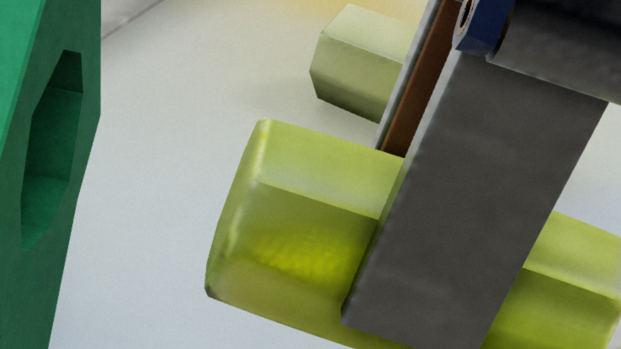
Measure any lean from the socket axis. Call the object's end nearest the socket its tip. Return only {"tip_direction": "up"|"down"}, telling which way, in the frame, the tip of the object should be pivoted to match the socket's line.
{"tip_direction": "down"}
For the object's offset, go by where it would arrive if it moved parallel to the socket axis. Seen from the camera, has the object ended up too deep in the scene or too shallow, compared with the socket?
Too deep
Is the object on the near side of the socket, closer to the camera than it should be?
No
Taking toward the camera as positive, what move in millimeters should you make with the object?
1 mm
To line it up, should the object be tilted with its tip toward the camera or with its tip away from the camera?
Tilt it 12° with its tip away from the camera.
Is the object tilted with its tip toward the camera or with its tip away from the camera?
It's tilted 12° with its tip toward the camera.
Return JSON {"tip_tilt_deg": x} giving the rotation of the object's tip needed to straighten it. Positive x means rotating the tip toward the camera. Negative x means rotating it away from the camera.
{"tip_tilt_deg": -12}
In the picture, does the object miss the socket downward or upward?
It misses downward in the picture.
